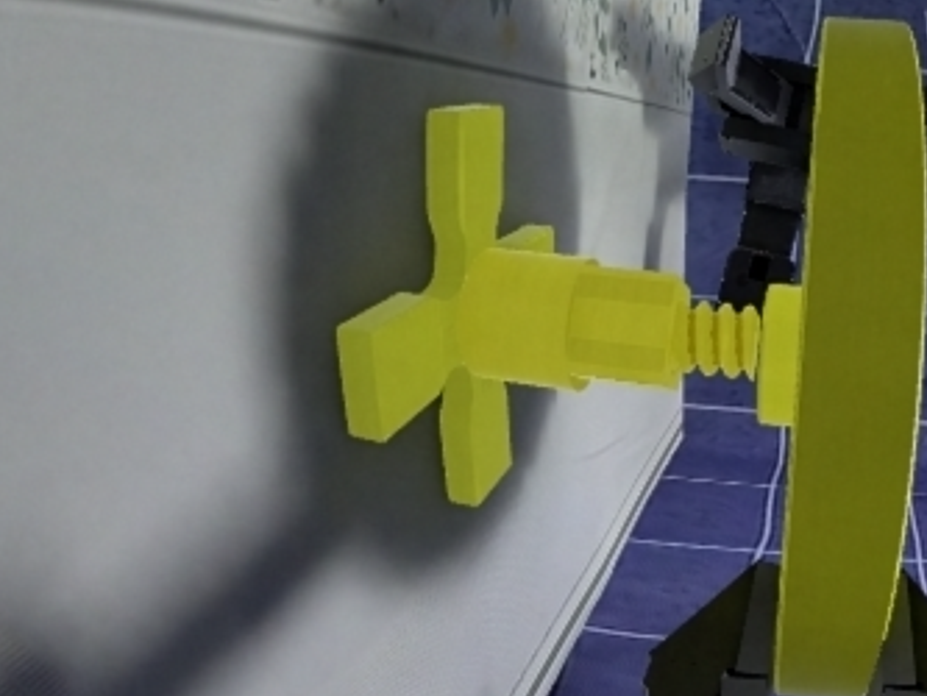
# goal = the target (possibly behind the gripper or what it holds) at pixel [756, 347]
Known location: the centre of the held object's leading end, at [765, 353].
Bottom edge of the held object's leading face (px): [759, 423]
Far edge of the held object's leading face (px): [769, 354]
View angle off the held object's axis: 86°
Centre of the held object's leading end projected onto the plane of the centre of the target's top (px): [755, 353]
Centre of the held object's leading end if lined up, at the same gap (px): [765, 347]
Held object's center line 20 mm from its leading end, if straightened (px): [832, 360]

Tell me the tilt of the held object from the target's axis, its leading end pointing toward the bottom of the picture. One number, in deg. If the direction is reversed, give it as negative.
1

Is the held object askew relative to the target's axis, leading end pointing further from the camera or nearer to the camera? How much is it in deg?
1° further

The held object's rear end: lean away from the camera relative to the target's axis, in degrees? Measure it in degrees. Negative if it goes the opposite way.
-1

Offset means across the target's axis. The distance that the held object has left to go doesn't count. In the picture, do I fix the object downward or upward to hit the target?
Fix it upward in the picture.

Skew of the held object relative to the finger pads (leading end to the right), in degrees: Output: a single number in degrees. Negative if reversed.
-90
